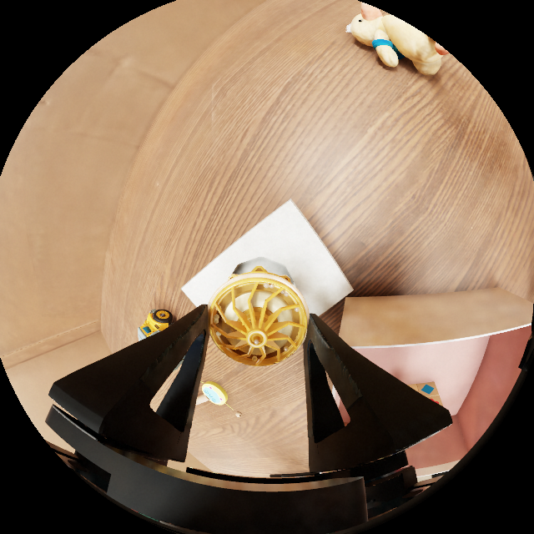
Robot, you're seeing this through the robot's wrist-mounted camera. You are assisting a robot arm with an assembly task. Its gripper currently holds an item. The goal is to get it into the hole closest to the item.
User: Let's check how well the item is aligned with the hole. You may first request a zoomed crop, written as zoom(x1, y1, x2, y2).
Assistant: zoom(200, 250, 340, 390)
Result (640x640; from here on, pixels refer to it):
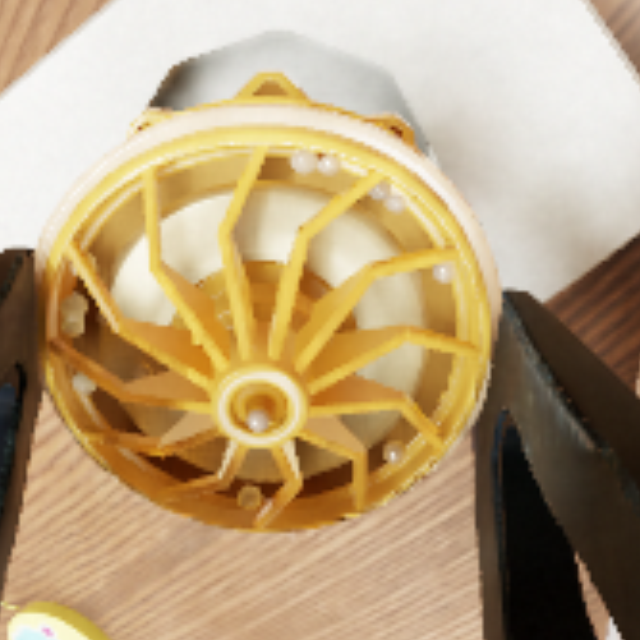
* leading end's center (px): (268,264)
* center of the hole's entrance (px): (277,190)
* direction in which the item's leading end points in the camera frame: [0.00, -0.17, 0.99]
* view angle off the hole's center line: 20°
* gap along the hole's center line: 29 mm
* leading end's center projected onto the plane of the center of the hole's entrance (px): (274,190)
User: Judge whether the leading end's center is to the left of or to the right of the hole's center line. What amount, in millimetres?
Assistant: 0 mm
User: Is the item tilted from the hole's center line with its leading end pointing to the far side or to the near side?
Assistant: far side
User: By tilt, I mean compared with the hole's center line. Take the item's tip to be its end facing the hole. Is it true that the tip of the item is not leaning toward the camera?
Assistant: Yes
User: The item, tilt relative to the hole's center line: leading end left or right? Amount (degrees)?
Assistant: 0°
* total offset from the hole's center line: 0 mm
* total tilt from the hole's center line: 3°
